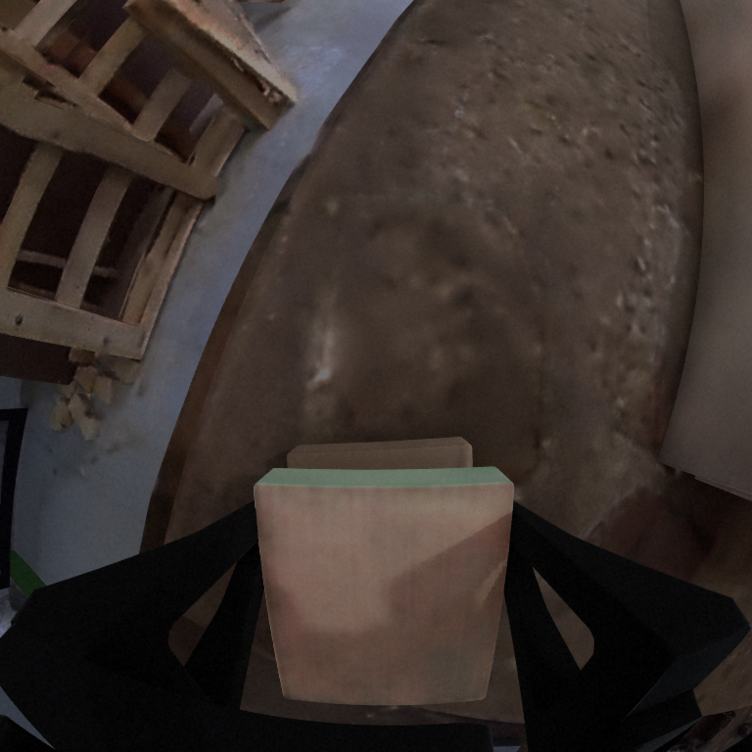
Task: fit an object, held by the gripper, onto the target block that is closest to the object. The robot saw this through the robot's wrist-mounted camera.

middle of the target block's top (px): [384, 552]
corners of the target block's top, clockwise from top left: [284, 451], [473, 442], [470, 628], [308, 634]
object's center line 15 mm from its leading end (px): [384, 613]
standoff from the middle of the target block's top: 26 mm
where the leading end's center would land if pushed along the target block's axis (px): [385, 554]

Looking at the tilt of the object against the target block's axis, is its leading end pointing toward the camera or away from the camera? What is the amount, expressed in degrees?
toward, 1 degree

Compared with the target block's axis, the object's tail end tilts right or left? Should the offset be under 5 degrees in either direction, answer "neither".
neither

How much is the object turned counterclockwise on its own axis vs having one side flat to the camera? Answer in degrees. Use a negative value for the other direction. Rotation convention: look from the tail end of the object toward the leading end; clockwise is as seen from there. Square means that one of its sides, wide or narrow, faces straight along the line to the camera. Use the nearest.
1

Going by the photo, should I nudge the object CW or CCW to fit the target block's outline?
Nudge it 3° CCW.

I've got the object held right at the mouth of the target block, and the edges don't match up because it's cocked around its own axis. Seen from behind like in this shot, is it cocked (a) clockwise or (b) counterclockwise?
a

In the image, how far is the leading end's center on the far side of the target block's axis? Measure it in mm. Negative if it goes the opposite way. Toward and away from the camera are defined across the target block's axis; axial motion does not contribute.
1
